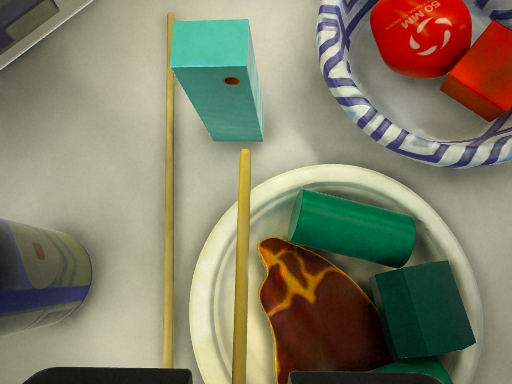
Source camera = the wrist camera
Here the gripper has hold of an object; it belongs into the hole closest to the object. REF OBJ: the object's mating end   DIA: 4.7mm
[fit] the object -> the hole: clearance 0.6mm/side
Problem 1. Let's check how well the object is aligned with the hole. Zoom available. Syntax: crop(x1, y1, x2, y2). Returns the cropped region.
crop(190, 60, 350, 220)
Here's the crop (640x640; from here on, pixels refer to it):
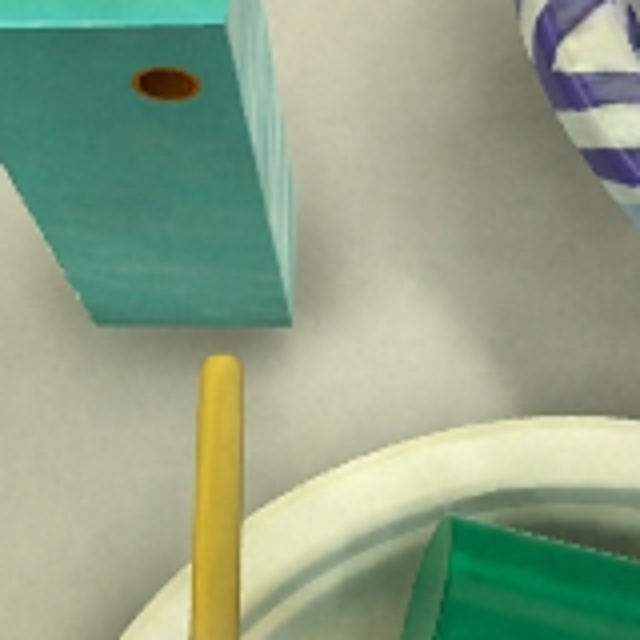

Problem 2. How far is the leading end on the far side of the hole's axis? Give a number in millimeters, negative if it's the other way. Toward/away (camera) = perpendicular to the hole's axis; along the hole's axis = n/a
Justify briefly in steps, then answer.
Leading end at (222, 359), hole at (166, 84)
Gap along the axis ≈ 28.9 mm
Pushed straight in, it lands at (233, 98)
Its miss has a component of 9.6 px away from the camera
Scale that way ≈ 4.68 px/mm
Offset = 9.6 / 4.68 = 2.1 mm
Answer: 2.1

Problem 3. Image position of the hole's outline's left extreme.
(137, 82)

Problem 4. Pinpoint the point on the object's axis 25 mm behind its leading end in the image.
(215, 603)

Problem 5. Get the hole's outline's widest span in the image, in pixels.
58 px

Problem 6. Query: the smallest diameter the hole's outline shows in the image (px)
28 px

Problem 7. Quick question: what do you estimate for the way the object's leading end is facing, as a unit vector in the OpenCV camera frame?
[0.02, -0.97, 0.23]

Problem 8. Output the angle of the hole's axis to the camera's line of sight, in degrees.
62°

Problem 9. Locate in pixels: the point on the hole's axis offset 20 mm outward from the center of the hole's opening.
(156, 265)
